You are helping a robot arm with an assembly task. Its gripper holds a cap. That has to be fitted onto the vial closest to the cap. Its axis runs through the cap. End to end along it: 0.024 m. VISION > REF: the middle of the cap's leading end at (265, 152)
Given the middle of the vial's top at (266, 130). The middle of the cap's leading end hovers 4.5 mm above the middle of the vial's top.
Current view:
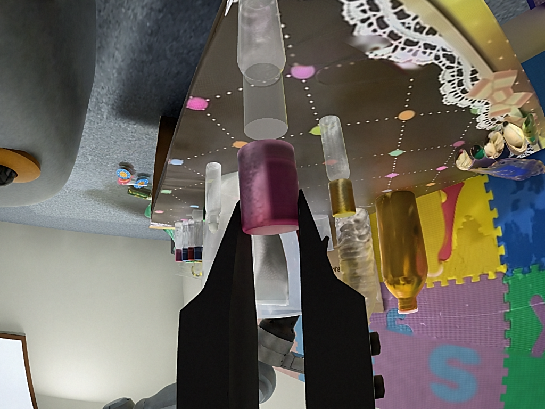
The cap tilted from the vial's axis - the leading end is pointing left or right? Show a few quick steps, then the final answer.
Leading end at (265, 152)
20 mm back along its center line: (271, 218)
If it were straight, that would be at (269, 218)
The difference has a component of 2.0 px right
At about 3.65 px/mm, that's 2.0 / 3.65 = 0.5 mm
Its rear end leans asin(0.5 / 20) = 1° that way, so its leading end points left
Answer: Left

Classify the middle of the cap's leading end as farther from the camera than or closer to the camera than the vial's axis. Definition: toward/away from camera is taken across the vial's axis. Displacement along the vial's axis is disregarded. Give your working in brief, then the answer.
Leading end at (265, 152), vial at (266, 130)
Gap along the axis ≈ 4.5 mm
Pushed straight on, it lands at (265, 139)
Its miss has a component of 9.2 px farther from the camera
Scale that way ≈ 1.68 px/mm
Offset = 9.2 / 1.68 = 5.5 mm
Answer: Farther

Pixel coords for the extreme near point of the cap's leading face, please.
(264, 138)

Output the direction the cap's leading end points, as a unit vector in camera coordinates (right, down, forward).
[-0.09, -0.96, 0.27]

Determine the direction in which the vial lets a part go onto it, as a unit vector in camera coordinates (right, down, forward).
[-0.06, -0.96, 0.27]

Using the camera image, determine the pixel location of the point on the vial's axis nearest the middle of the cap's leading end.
(266, 143)

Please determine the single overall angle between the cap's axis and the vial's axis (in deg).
2°
